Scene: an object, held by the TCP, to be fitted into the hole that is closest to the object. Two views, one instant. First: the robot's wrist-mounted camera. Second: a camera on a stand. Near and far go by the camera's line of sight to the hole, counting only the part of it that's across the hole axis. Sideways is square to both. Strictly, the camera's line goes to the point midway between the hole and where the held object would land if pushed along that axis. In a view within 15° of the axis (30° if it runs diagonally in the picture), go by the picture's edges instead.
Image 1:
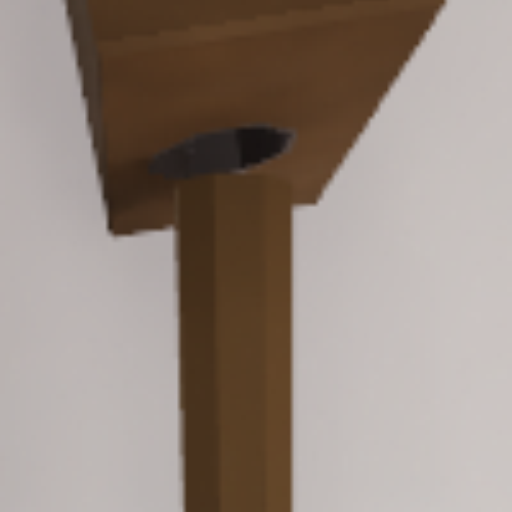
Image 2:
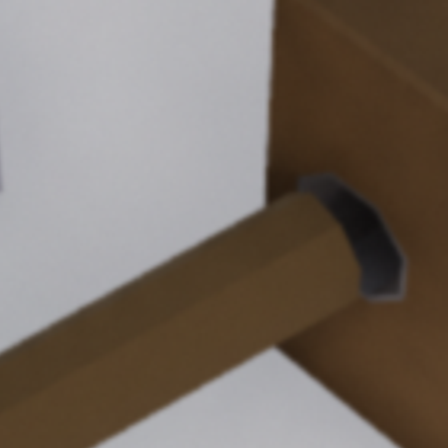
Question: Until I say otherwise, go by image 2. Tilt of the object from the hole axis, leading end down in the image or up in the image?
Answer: Down
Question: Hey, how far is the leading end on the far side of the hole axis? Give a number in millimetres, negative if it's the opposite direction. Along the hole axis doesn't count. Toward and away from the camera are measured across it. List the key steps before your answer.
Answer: Image 2: leading end at [324, 245], hole at [351, 238]
Image 1: leading end at [232, 188], hole at [222, 153]
Let g be the gap along the axis, d the offset away from image 2's camera, and s the offset downward in image 2
s ≈ -0.7 mm
In image 2 it looks 1.8 mm out along the axis: 0.88 g + 0.48 d = 1.8
In image 1 it looks 0.3 mm across the axis (right is positive): -0.6 d + 0.8 s = 0.3
Solving: g = 2.8 mm, d = -1.4 mm
Answer: -1.4
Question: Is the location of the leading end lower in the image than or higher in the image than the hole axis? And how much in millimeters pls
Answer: Higher, 0.7 mm
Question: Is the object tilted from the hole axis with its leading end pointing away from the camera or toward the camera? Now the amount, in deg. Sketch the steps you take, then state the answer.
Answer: If it were straight, the object would be seen about 62° from end-on
It's seen about 68° from end-on
Its back end leans 68 - 62 = 6° away from the camera, so its leading end points toward the camera
Answer: Toward, 6°
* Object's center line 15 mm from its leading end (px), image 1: [235, 400]
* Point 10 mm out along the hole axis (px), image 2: [253, 312]
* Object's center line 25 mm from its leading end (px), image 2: [35, 406]
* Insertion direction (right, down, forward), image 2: [0.76, -0.53, 0.37]
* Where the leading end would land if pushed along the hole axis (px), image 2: [352, 223]
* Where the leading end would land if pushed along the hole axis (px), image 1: [225, 146]
